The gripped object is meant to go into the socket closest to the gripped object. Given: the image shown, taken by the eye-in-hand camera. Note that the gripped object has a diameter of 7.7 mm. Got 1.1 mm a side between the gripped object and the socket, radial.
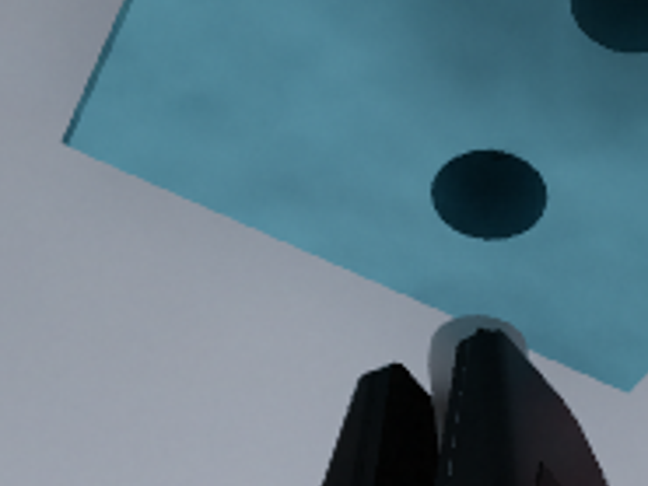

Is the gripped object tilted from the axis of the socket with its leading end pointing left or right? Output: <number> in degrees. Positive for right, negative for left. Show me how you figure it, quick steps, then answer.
Leading end at [478, 349]
10 mm back along its center line: [471, 450]
If it were straight, that would be at [470, 448]
The difference has a component of 1.8 px right
At about 13.71 px/mm, that's 1.8 / 13.71 = 0.1 mm
Its rear end leans asin(0.1 / 10) = 1° that way, so its leading end points left
So: -1

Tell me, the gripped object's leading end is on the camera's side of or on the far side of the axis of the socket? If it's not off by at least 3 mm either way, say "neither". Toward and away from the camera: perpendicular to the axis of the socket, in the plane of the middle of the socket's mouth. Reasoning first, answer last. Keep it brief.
Leading end at [478, 349], socket at [489, 196]
Gap along the axis ≈ 13.1 mm
Pushed straight in, it lands at [488, 239]
Its miss has a component of 43.3 px away from the camera
Scale that way ≈ 8.88 px/mm
Offset = 43.3 / 8.88 = 4.9 mm
So: Far side
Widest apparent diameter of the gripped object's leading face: 98 px
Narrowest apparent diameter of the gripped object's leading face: 67 px
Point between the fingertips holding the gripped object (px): [527, 452]
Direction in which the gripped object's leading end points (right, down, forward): [0.07, -0.63, 0.77]
